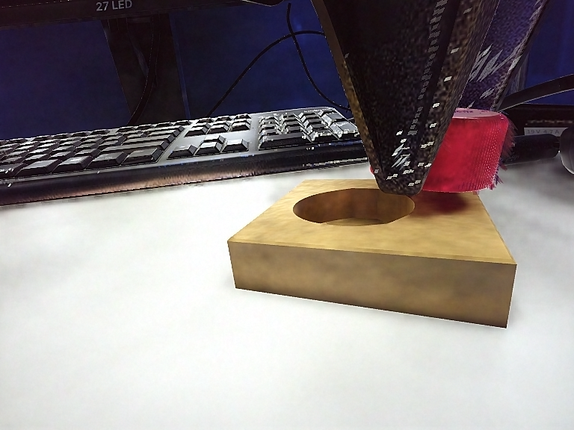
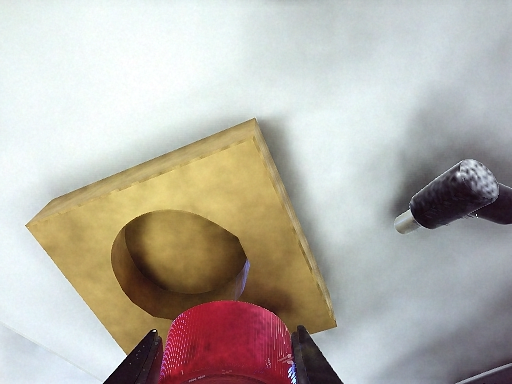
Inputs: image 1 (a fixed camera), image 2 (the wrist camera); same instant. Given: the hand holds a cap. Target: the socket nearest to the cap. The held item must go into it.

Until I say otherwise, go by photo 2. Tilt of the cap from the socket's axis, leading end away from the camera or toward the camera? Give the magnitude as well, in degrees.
7 degrees toward
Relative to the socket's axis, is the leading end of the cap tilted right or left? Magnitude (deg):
2 degrees left
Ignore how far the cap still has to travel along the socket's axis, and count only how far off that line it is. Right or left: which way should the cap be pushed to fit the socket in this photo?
It should be pushed to the left.
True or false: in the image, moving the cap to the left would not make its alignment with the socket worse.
True
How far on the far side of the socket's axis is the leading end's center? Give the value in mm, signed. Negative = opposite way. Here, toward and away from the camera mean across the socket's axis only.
14.7
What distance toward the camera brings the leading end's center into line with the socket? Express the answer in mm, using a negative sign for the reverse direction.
14.7
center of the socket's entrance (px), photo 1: (352, 204)
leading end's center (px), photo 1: (431, 177)
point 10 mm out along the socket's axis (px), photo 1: (351, 171)
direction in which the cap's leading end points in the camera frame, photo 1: [0.00, 0.91, 0.41]
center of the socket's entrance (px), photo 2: (180, 270)
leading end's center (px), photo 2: (232, 340)
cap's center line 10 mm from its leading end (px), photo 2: (230, 376)
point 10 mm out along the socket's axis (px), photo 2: (172, 296)
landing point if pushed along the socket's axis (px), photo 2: (234, 321)
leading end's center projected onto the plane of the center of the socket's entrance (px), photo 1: (430, 199)
